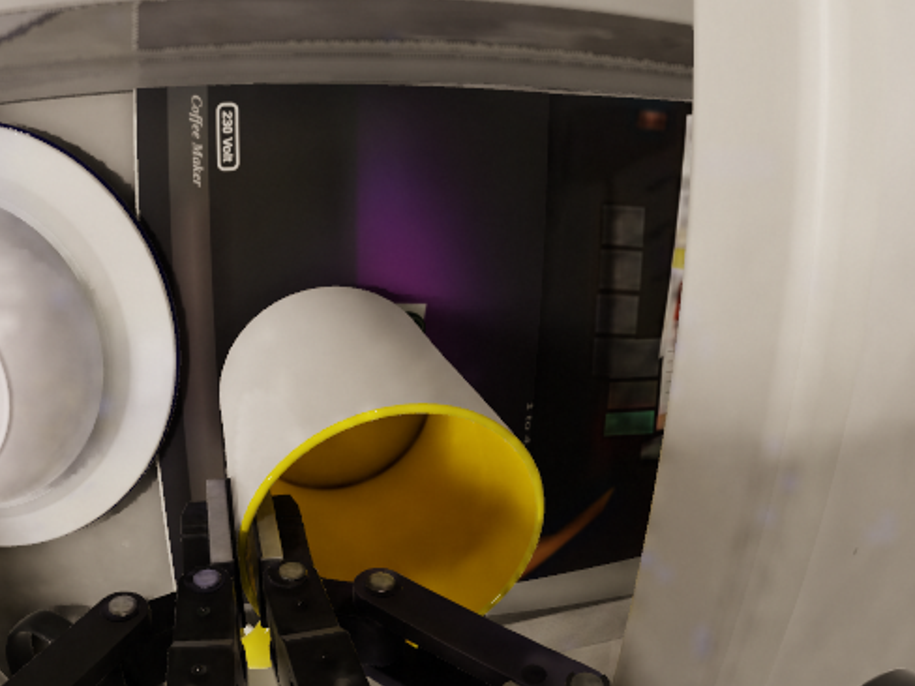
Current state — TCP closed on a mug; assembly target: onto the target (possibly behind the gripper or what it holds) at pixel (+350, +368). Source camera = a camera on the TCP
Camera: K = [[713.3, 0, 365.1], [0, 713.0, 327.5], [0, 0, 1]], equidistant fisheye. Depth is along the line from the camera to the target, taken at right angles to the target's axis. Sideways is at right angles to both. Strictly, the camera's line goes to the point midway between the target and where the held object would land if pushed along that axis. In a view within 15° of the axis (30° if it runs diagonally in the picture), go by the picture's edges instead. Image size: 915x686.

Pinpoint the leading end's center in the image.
(328, 388)
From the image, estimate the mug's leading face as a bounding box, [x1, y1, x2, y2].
[220, 285, 430, 480]
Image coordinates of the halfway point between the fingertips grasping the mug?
(239, 507)
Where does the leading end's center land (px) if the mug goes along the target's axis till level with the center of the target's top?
(326, 383)
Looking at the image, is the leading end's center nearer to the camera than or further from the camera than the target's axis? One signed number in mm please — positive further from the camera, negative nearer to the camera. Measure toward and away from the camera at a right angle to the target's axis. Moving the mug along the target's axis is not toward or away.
1.4
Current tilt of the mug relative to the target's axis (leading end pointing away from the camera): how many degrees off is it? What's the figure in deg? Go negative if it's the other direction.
-6
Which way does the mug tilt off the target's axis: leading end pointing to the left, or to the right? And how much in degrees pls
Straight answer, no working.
left, 1°
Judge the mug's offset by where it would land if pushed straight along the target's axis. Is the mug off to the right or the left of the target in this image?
The left
